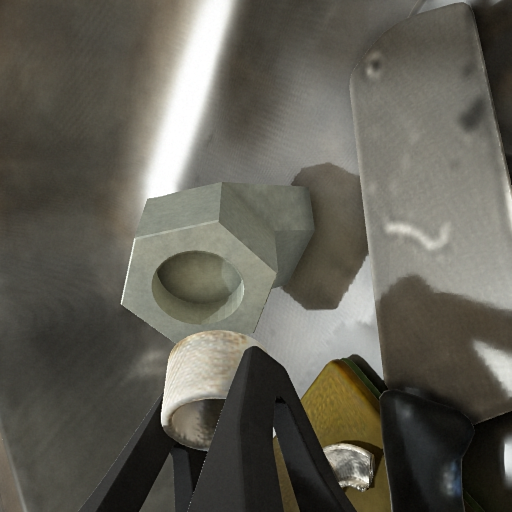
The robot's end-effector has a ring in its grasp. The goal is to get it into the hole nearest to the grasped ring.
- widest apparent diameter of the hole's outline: 92 px
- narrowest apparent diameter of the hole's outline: 73 px
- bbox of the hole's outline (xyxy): [151, 250, 243, 324]
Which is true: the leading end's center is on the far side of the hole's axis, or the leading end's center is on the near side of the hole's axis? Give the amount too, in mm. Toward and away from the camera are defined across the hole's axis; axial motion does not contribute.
2.7 mm to the near side
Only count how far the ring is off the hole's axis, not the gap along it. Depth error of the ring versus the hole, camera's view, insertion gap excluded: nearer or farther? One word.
nearer
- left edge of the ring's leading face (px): (168, 359)
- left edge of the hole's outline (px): (151, 285)
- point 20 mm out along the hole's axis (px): (193, 326)
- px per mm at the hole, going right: 2.9
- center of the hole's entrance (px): (197, 289)
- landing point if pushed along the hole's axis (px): (223, 285)
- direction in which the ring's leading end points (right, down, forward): [-0.02, -0.67, 0.74]
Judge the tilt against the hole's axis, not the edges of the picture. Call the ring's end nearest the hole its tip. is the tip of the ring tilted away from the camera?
no
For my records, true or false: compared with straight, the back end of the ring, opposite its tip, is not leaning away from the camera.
False
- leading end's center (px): (219, 361)
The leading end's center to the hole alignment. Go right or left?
left
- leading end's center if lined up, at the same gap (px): (188, 366)
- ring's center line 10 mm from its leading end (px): (218, 391)
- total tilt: 9°
